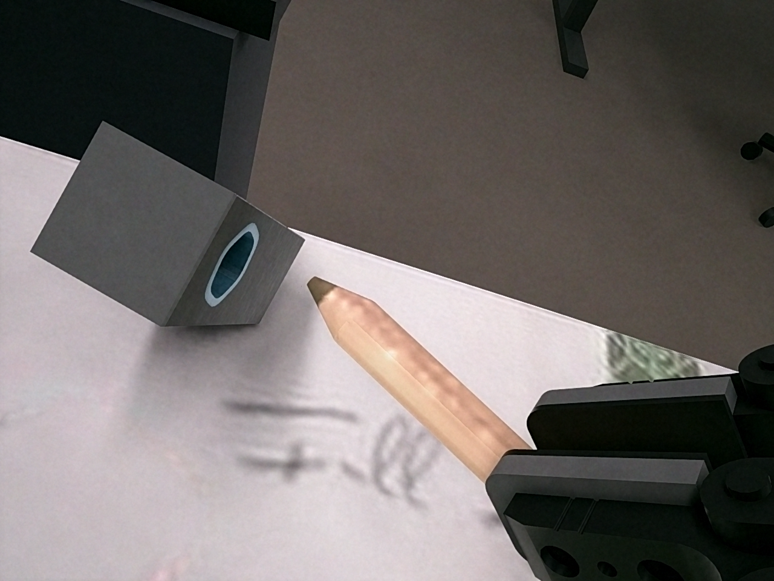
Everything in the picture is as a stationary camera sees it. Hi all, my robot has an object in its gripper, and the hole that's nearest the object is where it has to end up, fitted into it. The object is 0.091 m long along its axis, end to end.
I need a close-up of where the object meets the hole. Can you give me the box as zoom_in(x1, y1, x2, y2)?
zoom_in(110, 40, 540, 470)
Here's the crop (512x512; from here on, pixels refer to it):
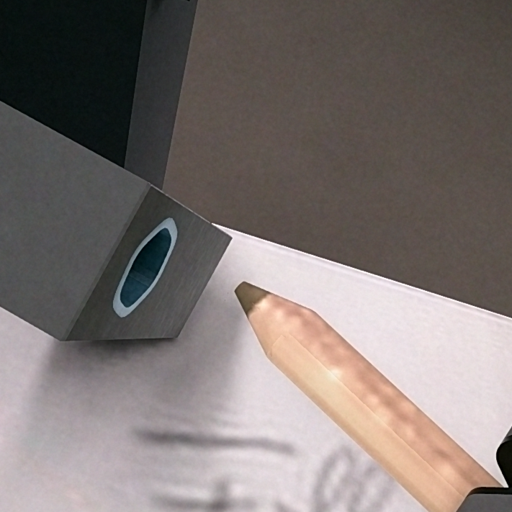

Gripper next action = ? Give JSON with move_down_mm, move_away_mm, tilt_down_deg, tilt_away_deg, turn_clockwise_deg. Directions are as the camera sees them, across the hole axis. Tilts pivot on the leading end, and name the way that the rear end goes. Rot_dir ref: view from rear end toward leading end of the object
{"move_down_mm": 5.3, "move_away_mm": 10.2, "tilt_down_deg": -14, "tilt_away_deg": 3, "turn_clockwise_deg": 0}

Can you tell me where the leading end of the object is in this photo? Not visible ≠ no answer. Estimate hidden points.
(239, 286)

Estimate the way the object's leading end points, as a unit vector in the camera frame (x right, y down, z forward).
[-0.73, -0.67, 0.14]

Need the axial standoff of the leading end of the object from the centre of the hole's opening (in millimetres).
19.4 mm

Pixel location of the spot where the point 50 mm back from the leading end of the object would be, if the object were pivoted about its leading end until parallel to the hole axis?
(491, 426)

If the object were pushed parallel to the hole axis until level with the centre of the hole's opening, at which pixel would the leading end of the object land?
(145, 234)
